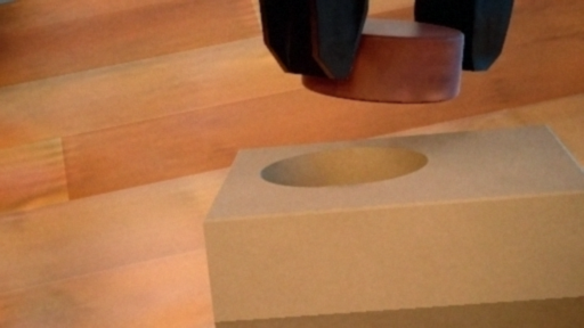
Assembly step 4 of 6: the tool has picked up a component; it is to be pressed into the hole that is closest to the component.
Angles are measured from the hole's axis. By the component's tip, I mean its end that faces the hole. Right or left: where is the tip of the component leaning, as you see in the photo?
left
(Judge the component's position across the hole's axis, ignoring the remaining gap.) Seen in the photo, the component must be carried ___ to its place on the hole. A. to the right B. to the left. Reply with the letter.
B
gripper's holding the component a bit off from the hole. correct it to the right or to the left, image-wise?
to the left
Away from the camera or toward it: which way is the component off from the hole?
away
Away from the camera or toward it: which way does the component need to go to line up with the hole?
toward
